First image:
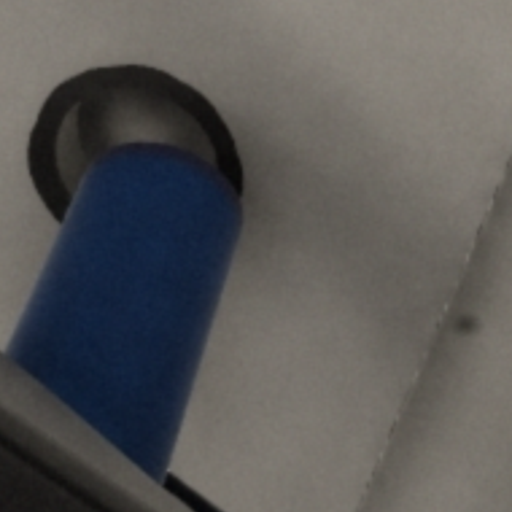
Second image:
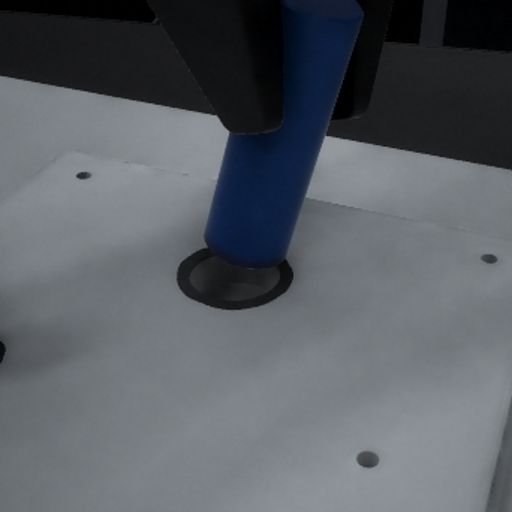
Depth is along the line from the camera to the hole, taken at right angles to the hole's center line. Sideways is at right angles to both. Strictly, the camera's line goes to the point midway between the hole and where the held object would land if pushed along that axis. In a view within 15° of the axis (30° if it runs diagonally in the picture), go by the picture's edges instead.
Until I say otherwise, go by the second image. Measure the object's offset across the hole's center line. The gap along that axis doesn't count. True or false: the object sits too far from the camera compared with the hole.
True
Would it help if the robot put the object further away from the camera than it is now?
No
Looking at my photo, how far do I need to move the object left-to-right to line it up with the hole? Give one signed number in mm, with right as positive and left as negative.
-2 mm
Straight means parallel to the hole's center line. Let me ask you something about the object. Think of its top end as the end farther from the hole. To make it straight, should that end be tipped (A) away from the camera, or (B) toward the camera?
A
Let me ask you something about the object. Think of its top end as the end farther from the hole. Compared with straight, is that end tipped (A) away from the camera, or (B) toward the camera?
B
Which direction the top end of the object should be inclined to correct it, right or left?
It should be inclined to the left.
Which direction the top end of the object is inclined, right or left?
It is inclined to the right.
